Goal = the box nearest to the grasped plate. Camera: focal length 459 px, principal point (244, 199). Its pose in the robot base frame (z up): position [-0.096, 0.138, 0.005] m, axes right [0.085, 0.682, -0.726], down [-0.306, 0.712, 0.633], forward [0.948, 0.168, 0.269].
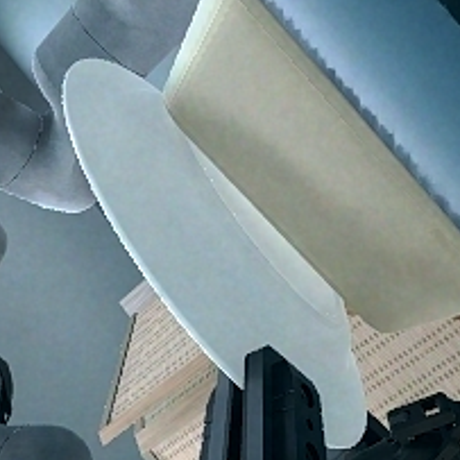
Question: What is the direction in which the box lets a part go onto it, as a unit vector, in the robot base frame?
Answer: [0.00, 0.00, -1.00]
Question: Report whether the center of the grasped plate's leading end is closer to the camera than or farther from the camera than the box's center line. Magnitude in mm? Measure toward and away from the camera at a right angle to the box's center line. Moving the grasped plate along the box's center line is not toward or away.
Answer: Hard to tell from this view: probably between 7 mm closer and 13 mm farther. I'd look again from closer, or from another side.
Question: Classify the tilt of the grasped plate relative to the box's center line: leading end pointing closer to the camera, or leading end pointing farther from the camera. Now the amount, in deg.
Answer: Farther, 4°
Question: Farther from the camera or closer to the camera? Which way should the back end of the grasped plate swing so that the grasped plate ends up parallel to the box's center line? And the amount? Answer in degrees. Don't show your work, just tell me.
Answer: Farther, 4°
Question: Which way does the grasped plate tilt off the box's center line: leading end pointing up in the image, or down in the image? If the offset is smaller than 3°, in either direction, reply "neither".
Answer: Down
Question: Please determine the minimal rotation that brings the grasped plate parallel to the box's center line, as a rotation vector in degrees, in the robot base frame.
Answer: [-4, 3, 0]
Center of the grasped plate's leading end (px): (266, 208)
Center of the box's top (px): (277, 201)
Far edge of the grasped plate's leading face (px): (281, 195)
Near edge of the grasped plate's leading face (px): (240, 230)
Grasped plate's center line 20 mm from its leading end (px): (234, 232)
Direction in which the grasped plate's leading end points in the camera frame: [0.78, -0.59, -0.21]
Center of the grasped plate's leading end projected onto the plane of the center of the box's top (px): (276, 200)
